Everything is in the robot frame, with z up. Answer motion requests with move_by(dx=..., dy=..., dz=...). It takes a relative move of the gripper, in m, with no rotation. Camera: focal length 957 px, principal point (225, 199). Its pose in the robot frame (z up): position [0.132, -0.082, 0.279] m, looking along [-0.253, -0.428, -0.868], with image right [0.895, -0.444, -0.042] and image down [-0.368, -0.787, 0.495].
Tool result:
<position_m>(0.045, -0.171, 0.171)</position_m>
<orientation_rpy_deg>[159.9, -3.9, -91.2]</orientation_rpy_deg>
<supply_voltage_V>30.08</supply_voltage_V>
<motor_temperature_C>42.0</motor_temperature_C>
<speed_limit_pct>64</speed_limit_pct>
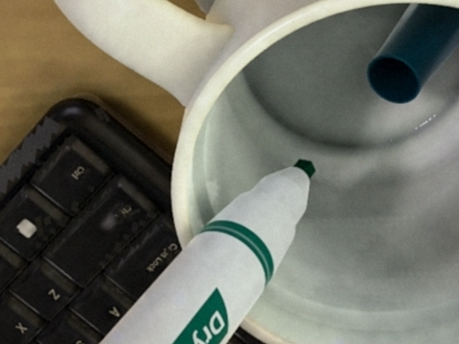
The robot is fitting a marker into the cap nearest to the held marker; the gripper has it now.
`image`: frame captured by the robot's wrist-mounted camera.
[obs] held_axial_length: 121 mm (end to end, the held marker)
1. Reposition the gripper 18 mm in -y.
move_by(dx=0.000, dy=-0.018, dz=0.000)
